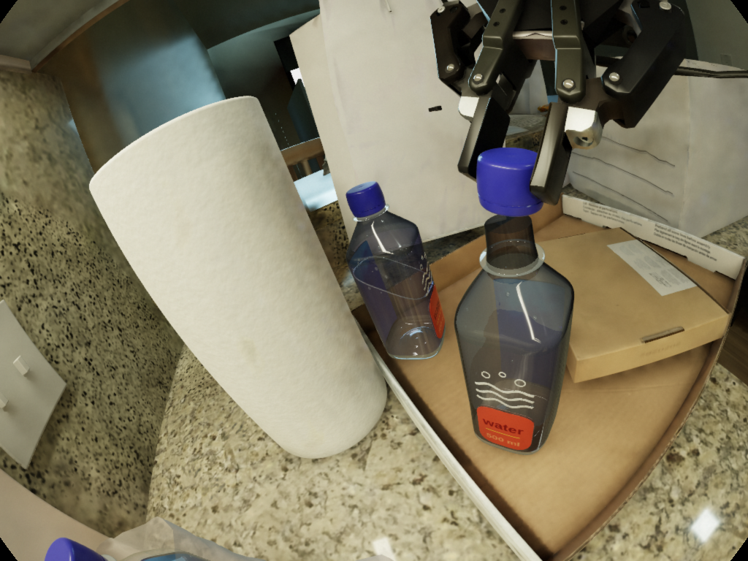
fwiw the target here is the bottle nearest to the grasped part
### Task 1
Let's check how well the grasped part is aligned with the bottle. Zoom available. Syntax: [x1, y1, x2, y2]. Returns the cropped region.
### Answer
[450, 120, 590, 260]
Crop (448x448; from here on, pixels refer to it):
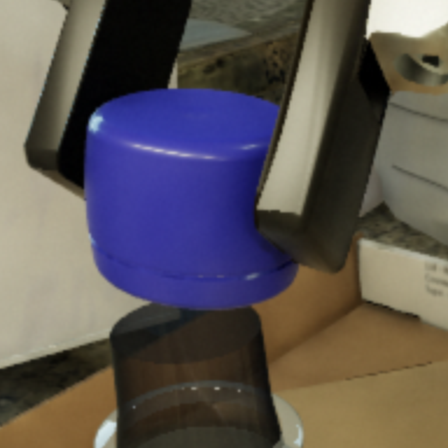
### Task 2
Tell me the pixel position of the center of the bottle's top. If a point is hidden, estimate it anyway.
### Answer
(185, 326)
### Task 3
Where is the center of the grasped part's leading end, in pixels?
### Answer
(195, 264)
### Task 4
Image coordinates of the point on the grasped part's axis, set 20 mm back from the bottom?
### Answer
(195, 126)
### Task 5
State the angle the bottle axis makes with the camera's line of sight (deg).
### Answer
64.6 degrees
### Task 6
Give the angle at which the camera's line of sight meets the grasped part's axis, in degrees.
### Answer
65.4 degrees
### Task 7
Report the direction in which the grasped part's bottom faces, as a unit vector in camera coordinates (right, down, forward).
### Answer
[0.19, 0.78, 0.60]
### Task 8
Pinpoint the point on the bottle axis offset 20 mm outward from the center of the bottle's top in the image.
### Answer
(164, 195)
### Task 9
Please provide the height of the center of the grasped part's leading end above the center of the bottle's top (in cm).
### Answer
0.98 cm
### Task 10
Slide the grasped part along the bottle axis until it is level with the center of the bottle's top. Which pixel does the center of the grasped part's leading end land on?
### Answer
(204, 327)
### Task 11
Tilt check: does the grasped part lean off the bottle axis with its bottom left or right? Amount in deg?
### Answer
Left, 8.7 degrees
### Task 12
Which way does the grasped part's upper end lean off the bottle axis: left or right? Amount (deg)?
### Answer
Right, 8.7 degrees
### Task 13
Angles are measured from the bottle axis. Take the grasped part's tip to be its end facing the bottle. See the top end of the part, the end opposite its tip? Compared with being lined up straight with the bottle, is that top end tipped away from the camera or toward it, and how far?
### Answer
Toward the camera, 3.0 degrees.
